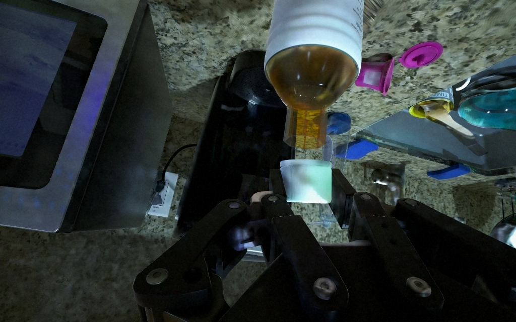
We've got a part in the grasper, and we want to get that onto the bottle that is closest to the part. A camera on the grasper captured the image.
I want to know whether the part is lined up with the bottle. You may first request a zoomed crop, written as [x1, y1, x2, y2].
[250, 110, 370, 230]
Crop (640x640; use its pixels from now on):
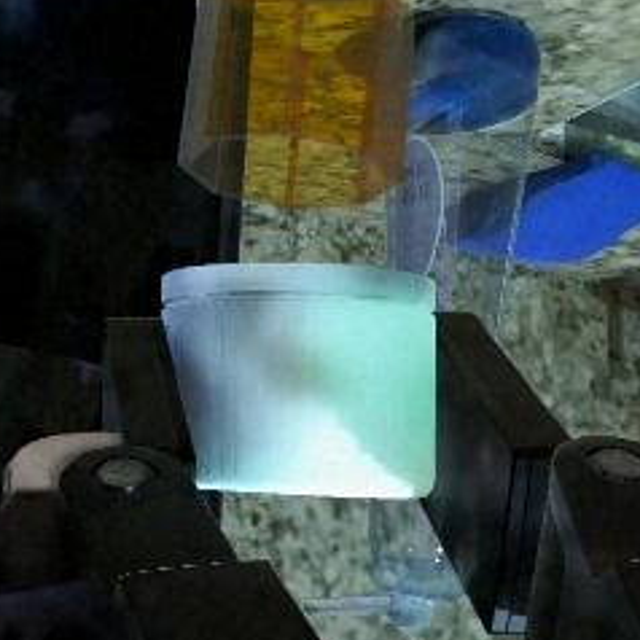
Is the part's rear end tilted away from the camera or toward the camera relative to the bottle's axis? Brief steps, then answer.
If it were straight, the part would be seen about 74° from end-on
It's seen about 82° from end-on
Its rear end leans 82 - 74 = 8° away from the camera, so its leading end points toward the camera
Final answer: away
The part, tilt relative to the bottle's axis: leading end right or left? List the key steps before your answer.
Leading end at [295, 280]
20 mm back along its center line: [292, 450]
If it were straight, that would be at [278, 447]
The difference has a component of 13.9 px right
At about 8.82 px/mm, that's 13.9 / 8.82 = 1.6 mm
Its rear end leans asin(1.6 / 20) = 5° that way, so its leading end points left
Final answer: left
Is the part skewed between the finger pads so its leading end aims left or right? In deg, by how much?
3° right
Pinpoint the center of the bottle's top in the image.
[287, 172]
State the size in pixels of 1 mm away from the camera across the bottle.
2.9
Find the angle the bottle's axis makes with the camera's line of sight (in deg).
69
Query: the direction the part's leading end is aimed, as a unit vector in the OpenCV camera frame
[0.05, -0.99, 0.14]
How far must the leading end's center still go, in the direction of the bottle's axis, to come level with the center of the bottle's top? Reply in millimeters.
13.4 mm
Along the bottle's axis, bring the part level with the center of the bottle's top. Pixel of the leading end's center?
[306, 174]
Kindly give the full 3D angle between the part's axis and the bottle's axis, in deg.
10
